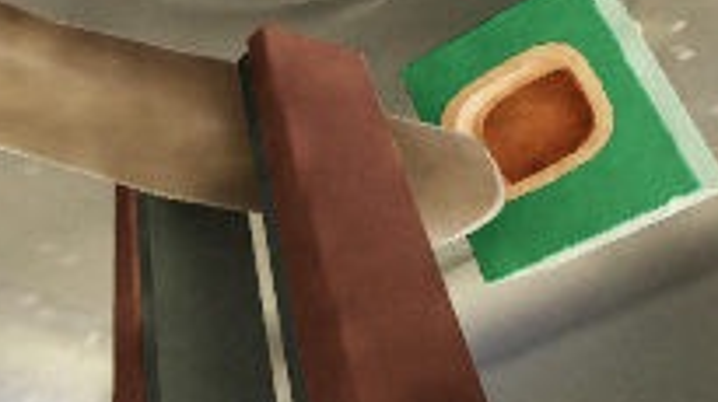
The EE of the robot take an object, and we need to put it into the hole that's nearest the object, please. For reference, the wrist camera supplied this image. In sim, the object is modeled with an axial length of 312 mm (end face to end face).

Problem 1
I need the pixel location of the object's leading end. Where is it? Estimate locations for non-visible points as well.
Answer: (469, 199)

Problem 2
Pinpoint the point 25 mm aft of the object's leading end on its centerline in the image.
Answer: (379, 176)

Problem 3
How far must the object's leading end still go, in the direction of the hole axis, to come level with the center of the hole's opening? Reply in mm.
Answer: 8 mm

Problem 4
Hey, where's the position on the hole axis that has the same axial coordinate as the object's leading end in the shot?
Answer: (508, 119)

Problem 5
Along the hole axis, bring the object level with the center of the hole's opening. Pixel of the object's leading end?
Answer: (484, 199)

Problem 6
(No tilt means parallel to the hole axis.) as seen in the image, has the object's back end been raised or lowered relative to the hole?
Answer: it's been raised.

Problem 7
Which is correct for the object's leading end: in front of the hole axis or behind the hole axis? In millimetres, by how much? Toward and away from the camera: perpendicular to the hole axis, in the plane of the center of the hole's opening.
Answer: 8 mm behind

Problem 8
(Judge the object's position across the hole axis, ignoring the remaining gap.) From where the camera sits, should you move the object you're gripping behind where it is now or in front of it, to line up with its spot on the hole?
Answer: In front

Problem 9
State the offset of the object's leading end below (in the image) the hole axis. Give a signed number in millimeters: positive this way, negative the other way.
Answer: 15

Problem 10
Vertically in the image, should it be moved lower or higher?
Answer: Higher

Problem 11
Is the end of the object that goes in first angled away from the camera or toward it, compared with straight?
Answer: toward

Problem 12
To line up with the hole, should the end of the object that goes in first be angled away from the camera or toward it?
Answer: away
